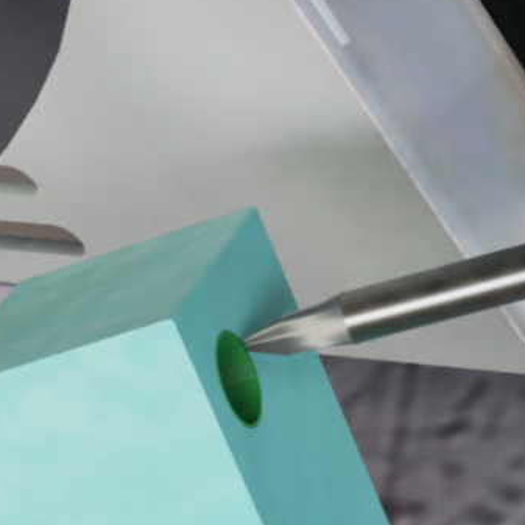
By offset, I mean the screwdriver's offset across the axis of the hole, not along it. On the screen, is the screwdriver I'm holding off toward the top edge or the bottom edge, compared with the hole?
top
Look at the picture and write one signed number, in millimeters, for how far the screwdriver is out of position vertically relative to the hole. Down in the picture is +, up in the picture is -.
-3.3 mm
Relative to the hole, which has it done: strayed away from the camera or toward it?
away
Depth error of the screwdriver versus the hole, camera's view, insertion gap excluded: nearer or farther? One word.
farther
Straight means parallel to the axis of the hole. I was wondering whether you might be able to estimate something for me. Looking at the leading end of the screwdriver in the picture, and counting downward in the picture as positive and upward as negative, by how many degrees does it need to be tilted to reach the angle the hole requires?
+2.2°
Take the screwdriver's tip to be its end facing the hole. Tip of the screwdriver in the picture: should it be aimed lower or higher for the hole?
lower
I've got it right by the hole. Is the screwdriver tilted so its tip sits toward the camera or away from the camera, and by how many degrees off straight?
Tip toward the camera, 6.1°
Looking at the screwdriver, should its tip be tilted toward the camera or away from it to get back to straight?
away
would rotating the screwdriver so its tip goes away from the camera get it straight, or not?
yes
